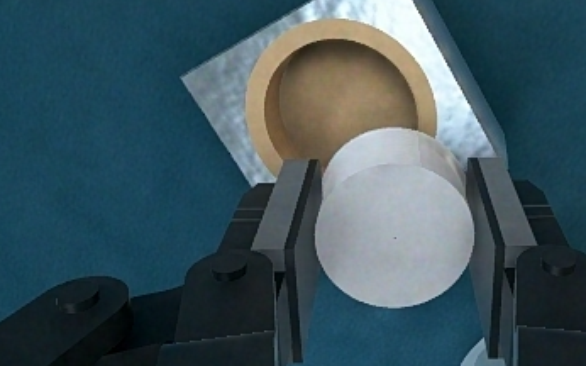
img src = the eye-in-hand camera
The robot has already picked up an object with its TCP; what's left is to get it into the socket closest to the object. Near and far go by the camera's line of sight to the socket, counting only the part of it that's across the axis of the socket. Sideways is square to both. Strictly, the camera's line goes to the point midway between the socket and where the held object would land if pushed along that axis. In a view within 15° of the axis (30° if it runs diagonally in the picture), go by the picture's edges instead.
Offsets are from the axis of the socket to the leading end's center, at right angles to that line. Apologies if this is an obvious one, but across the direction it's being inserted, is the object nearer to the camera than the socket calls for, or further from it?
further
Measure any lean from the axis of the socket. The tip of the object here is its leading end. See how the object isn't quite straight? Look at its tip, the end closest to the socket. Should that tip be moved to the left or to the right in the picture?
Right
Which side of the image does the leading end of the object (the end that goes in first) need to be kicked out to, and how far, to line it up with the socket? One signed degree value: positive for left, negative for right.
-6°
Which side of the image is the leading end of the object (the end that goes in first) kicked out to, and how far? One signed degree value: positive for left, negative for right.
6°
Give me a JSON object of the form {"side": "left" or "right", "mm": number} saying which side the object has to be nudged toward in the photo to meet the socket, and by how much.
{"side": "left", "mm": 18.5}
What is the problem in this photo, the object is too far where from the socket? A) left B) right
B
